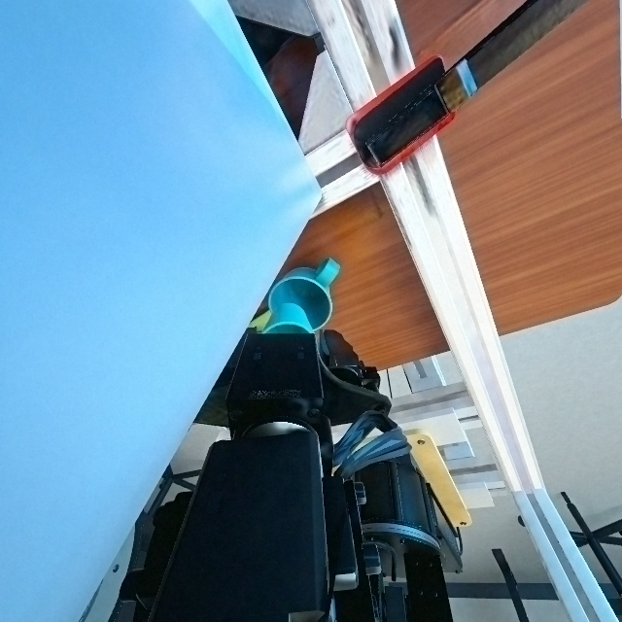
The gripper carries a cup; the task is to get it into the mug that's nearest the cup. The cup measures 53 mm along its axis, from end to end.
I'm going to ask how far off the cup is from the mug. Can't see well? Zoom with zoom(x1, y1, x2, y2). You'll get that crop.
zoom(220, 230, 360, 370)
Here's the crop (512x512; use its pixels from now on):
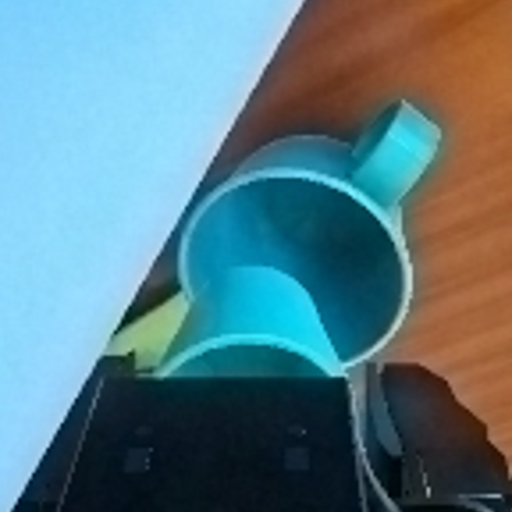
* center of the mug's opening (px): [292, 279]
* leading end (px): [252, 325]
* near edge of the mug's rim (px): [326, 185]
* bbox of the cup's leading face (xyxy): [186, 263, 317, 383]
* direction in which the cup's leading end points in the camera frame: [-0.07, -0.37, 0.93]
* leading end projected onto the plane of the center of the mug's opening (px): [269, 280]
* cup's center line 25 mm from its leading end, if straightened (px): [228, 390]
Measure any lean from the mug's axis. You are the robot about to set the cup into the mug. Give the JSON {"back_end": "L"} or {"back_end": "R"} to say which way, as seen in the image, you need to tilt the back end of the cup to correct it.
{"back_end": "L"}
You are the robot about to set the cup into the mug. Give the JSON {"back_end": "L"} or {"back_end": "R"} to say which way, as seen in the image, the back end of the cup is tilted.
{"back_end": "R"}
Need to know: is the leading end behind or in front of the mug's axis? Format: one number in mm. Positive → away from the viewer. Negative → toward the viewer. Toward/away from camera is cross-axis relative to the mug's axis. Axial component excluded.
2.5
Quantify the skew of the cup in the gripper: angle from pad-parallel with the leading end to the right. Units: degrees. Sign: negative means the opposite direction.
-0.6
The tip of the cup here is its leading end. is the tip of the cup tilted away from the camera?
yes
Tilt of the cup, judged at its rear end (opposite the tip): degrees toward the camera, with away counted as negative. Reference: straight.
13.2°
